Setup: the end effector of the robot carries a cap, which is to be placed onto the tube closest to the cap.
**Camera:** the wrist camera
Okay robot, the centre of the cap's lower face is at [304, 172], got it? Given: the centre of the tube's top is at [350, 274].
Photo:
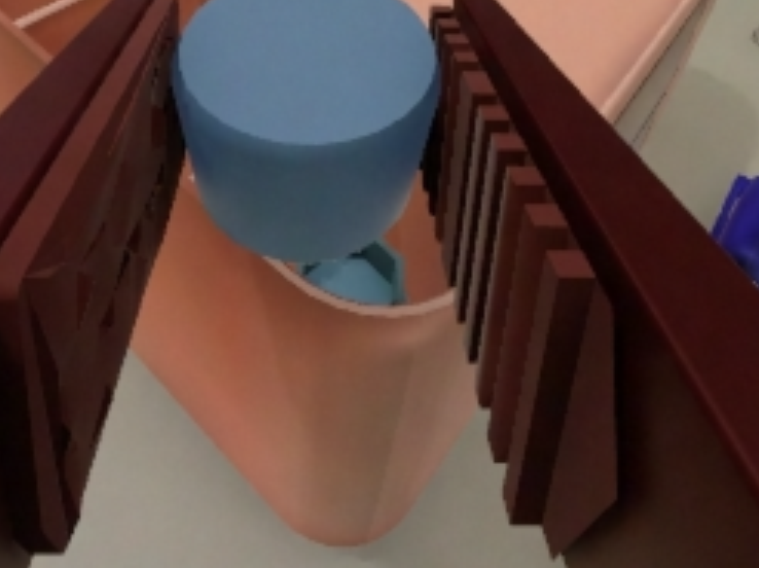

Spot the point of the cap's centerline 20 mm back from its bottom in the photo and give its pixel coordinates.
[307, 51]
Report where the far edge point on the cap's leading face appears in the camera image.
[316, 96]
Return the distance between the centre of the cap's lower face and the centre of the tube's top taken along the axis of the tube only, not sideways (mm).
43.7 mm
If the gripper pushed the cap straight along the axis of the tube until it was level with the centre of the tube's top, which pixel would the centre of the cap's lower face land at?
[293, 345]
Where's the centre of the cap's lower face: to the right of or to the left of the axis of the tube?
left
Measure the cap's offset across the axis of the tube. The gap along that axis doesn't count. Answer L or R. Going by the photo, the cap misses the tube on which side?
L
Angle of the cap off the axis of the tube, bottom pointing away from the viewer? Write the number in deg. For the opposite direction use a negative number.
1
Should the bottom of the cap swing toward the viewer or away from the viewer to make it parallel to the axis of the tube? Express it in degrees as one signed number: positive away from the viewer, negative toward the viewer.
-1
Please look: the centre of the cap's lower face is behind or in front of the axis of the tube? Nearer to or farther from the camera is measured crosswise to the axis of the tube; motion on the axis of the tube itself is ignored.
in front
